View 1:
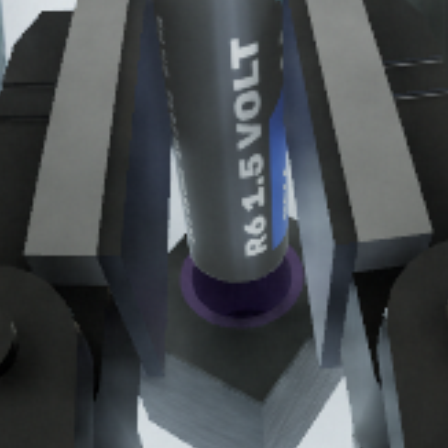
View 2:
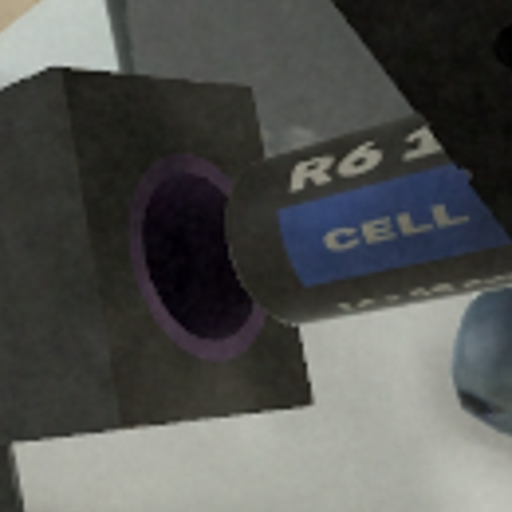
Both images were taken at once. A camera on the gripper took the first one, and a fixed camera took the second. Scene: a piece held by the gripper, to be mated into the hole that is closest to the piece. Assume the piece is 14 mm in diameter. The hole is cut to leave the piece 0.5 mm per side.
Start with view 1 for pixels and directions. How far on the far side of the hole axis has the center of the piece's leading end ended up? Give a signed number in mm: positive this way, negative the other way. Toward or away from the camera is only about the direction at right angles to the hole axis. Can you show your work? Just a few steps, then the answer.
View 1: leading end at (238, 244), hole at (241, 276)
View 2: leading end at (275, 243), hole at (201, 255)
Let g be the gap along the axis, d the offset away from view 1's camera, and s the offset to the right in view 1
s ≈ -0.1 mm
In view 1 it looks 4.5 mm out along the axis: 0.56 g + 0.83 d = 4.5
In view 2 it looks 5.9 mm out along the axis: 0.8 g + 0.29 d - 0.53 s = 5.9
Solving: g = 7.1 mm, d = 0.6 mm
Answer: 0.6
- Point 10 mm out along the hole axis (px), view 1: (238, 236)
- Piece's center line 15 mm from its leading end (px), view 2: (447, 201)
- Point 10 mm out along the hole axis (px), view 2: (300, 231)
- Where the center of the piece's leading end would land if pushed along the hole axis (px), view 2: (205, 260)
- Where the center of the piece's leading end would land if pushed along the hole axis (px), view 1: (240, 272)
